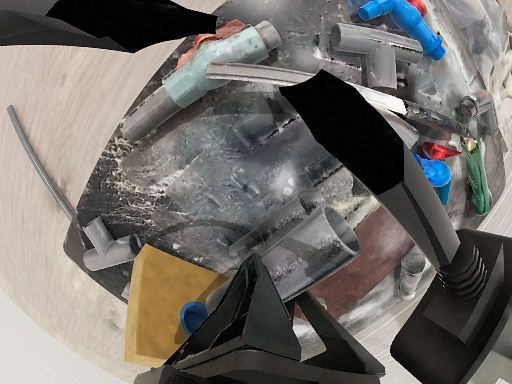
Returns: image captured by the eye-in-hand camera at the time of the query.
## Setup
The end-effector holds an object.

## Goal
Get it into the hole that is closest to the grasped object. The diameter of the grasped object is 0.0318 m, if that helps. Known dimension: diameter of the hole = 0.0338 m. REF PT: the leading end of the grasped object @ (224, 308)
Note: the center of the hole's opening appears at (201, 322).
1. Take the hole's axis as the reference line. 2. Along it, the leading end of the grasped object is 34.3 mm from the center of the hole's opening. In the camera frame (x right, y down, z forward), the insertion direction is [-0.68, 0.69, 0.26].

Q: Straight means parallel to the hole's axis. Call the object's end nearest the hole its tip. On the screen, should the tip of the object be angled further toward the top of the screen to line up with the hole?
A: No
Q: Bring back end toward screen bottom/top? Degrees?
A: Toward screen top, 3°
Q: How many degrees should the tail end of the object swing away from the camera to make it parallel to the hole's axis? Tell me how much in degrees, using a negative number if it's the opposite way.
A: 10
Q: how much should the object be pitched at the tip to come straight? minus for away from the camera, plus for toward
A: +10°
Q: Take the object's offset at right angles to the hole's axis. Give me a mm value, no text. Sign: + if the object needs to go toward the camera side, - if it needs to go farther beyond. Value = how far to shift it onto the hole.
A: -3.5
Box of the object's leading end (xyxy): [205, 289, 241, 328]
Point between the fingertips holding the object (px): (271, 273)
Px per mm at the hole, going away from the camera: 0.8
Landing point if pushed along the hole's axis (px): (199, 325)
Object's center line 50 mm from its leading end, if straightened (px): (271, 273)
